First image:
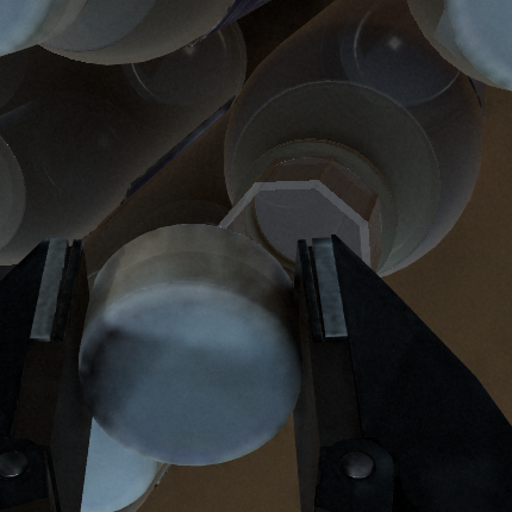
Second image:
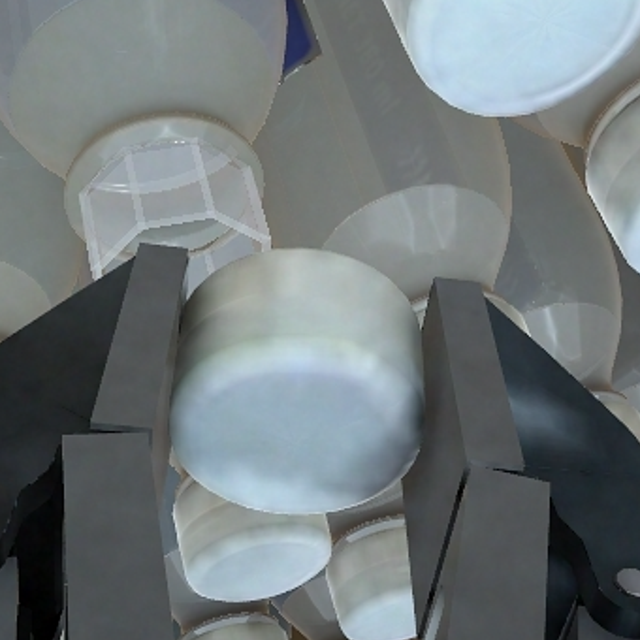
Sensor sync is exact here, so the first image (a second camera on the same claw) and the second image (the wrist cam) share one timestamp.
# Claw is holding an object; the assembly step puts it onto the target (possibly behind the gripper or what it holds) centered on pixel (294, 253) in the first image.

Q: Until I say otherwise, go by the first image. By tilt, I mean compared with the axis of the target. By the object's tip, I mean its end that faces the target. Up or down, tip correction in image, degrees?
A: Down 7°
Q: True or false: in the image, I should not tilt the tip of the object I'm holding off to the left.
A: True
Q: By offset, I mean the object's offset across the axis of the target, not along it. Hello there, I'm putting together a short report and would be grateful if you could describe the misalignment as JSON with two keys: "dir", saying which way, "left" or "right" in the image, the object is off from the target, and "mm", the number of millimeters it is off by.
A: {"dir": "left", "mm": 12.2}
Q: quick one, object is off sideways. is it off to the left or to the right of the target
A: to the left
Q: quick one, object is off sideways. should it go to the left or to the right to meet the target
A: to the right
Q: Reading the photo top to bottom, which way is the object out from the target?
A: Toward the bottom
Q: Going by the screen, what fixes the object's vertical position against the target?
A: Bring it higher
